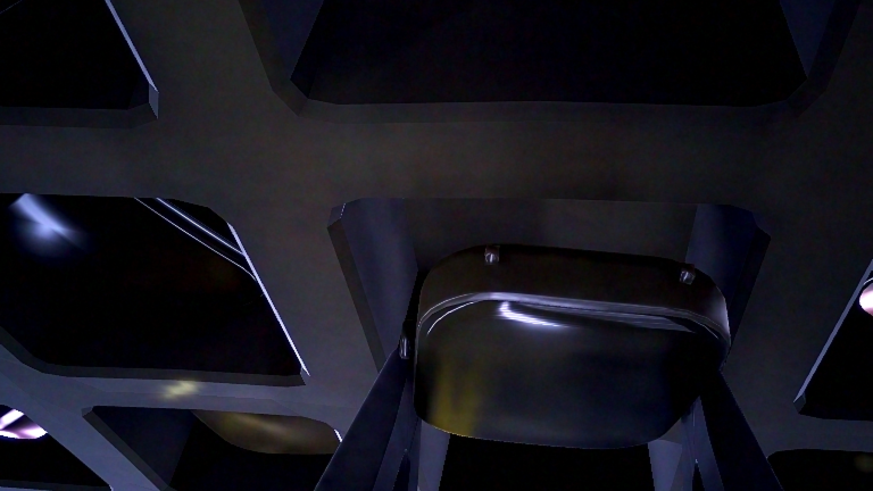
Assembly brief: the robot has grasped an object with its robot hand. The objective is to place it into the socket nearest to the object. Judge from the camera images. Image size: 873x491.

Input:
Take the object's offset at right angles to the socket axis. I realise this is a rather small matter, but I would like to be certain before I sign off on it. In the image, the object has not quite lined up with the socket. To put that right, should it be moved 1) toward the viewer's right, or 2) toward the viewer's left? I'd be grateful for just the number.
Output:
2
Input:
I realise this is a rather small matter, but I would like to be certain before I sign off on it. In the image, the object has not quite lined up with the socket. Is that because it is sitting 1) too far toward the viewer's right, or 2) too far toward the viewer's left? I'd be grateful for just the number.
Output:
1
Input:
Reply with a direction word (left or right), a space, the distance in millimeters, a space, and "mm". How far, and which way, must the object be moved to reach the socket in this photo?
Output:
left 2.2 mm
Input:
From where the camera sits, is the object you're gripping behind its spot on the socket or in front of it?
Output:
In front
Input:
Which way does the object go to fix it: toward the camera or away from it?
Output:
Away from the camera, 10.5 mm.
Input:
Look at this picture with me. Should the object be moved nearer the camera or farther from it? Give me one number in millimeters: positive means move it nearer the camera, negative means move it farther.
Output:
-10.5 mm
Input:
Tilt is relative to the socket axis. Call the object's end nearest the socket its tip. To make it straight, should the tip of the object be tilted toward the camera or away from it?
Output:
The tip should be tilted 3° away from the camera.
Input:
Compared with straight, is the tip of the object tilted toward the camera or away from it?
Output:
The tip is tilted 3° toward the camera.
